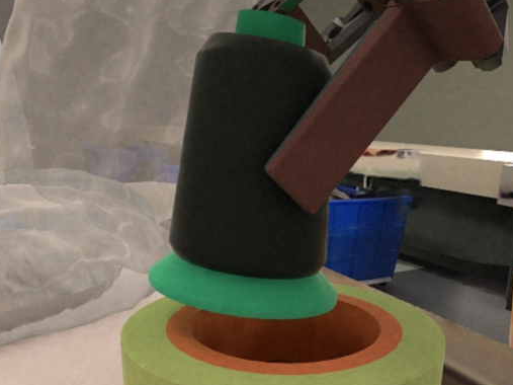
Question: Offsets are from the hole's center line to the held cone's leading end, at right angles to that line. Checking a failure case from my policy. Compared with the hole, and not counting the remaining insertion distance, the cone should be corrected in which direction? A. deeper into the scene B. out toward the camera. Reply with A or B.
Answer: B
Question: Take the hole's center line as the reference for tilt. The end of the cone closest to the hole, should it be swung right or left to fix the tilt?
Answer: It should be swung right.
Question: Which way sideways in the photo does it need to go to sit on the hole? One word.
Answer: right
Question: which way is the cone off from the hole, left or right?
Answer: left
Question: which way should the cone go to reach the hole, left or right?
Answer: right
